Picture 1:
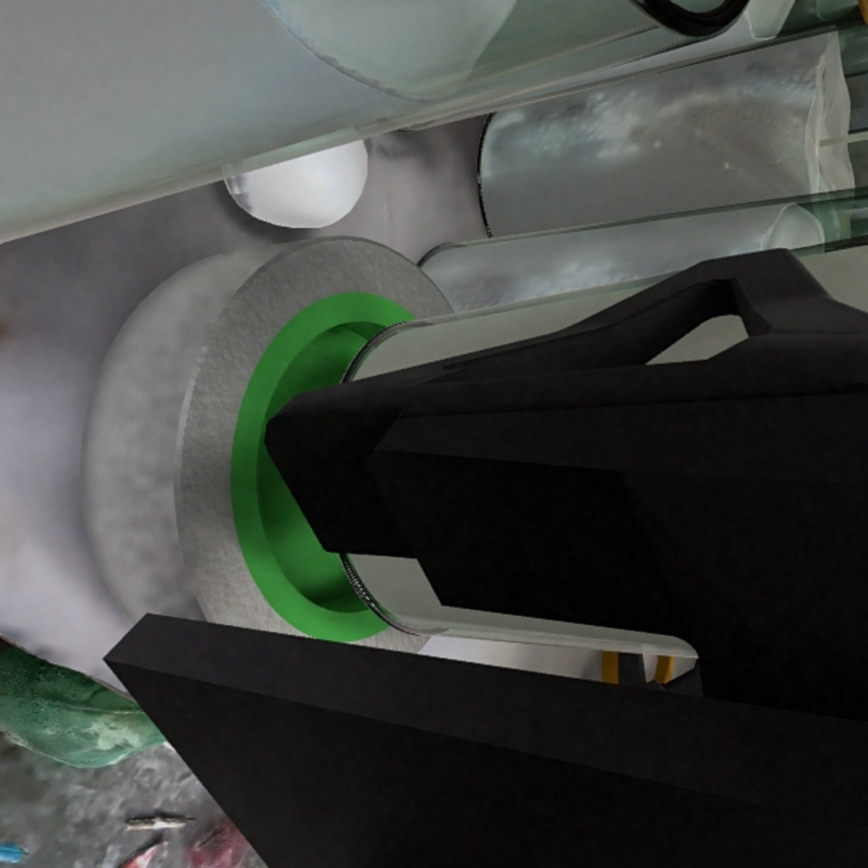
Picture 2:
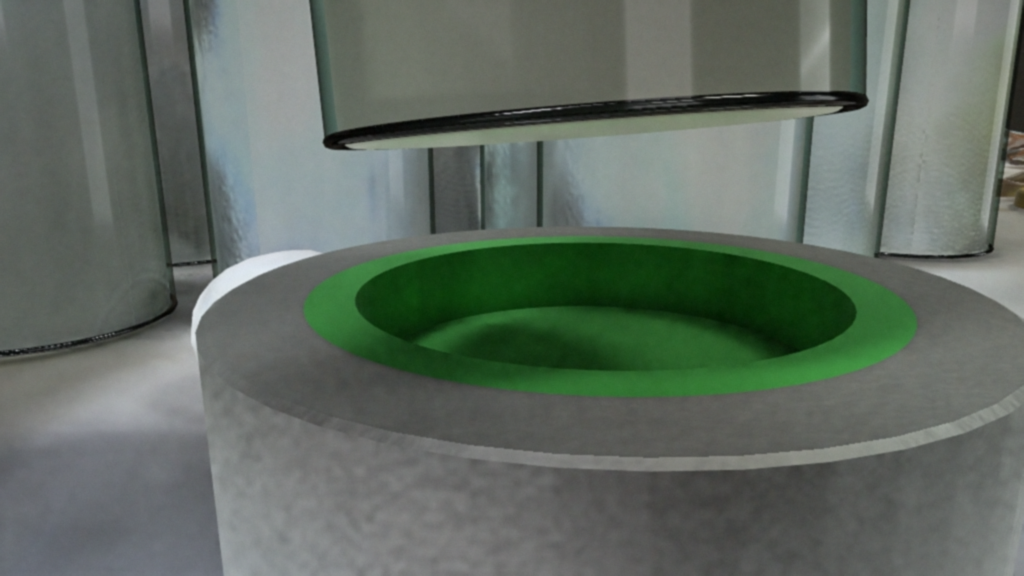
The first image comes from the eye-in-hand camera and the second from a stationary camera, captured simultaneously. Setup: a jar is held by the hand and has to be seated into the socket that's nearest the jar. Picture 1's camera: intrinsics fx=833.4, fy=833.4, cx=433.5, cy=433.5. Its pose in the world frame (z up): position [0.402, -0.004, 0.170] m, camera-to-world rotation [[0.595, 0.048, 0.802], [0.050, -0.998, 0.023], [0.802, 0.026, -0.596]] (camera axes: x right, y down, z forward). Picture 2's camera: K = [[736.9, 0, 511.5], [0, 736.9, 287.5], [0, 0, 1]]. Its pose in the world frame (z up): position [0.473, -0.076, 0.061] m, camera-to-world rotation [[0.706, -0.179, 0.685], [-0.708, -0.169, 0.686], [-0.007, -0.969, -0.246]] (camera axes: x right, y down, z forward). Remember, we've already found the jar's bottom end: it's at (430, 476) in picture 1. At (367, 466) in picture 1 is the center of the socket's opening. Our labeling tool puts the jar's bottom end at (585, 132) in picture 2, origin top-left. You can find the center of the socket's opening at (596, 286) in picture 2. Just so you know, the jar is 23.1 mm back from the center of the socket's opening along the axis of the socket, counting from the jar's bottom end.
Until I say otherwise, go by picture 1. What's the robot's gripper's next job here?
Swing the jar's rear end 6 degrees toward the bottom of the picture, pivoting on its leading end. Move the jar 1.2 mm toward the top of the picture and 4.6 mm away from the viewer. Then slide it straight in.

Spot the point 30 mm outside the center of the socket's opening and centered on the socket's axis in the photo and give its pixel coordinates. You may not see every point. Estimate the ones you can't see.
(467, 473)

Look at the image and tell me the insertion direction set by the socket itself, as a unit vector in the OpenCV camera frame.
[-0.80, -0.03, 0.60]

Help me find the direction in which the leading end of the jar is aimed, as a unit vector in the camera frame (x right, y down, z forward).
[-0.81, 0.07, 0.58]

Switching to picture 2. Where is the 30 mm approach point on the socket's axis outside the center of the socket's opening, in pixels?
(601, 81)

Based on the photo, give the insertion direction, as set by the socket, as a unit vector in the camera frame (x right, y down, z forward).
[0.01, 0.97, 0.25]

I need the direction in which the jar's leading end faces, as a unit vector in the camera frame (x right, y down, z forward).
[0.07, 0.98, 0.17]

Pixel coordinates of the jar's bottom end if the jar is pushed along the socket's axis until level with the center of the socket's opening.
(582, 293)

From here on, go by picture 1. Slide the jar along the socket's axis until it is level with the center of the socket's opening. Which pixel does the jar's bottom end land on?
(354, 471)

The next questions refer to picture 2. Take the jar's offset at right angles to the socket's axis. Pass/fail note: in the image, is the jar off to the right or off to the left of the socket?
Off to the left

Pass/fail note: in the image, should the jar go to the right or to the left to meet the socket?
To the right
